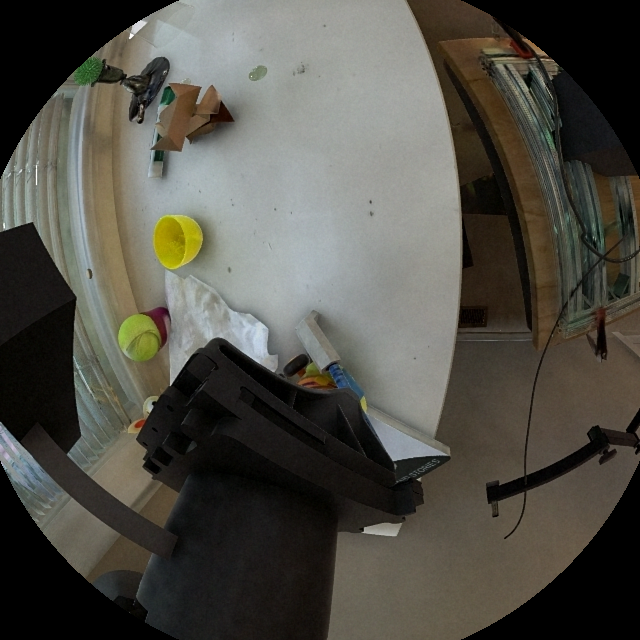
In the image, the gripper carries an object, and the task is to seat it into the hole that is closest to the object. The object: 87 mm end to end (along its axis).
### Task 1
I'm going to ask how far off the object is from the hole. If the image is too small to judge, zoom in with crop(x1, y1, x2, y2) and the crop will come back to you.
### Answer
crop(290, 330, 390, 430)
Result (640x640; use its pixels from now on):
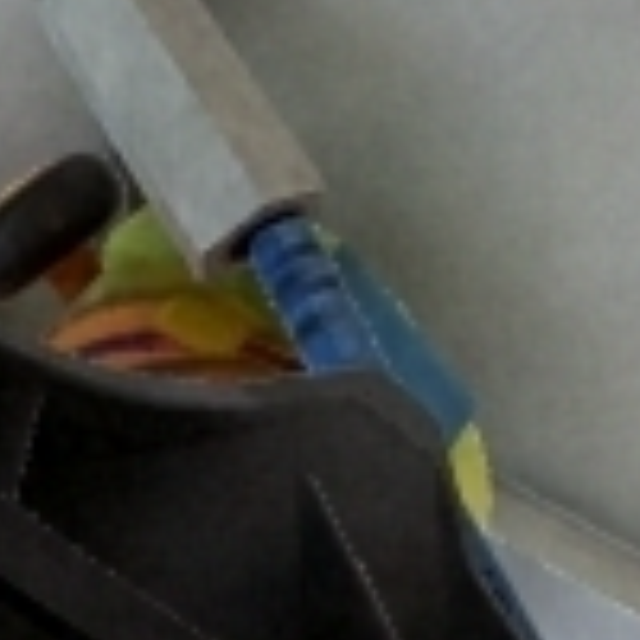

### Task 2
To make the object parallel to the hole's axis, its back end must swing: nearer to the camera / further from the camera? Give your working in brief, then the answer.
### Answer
If it were straight, the object would be seen about 73° from end-on
It's seen about 60° from end-on
Its back end leans 73 - 60 = 13° nearer to the camera, so its leading end points further from the camera
Final answer: further
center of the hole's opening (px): (262,236)
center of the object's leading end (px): (279,239)
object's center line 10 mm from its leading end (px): (313,301)
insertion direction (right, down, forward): [-0.50, -0.72, 0.48]
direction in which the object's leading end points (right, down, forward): [-0.37, -0.65, 0.66]
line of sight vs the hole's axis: 72 degrees
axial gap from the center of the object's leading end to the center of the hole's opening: 1.6 mm
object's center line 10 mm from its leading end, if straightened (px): (322,303)
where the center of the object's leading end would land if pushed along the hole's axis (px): (273,229)
